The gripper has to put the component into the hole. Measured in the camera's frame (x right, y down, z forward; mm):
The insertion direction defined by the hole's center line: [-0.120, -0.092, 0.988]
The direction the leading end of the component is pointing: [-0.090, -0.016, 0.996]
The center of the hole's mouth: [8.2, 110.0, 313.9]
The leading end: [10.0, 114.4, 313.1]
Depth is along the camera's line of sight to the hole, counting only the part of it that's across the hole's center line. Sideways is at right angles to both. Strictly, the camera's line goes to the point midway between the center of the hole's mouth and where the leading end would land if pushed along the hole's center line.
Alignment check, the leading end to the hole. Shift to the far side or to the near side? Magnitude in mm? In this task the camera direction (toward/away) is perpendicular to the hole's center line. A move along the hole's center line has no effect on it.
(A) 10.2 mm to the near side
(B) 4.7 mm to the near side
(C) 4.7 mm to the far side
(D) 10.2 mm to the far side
B
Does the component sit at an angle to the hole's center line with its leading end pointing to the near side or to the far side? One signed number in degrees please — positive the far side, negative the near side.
5
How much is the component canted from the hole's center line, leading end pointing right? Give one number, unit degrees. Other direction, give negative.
0
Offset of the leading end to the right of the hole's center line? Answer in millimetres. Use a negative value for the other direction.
0.2
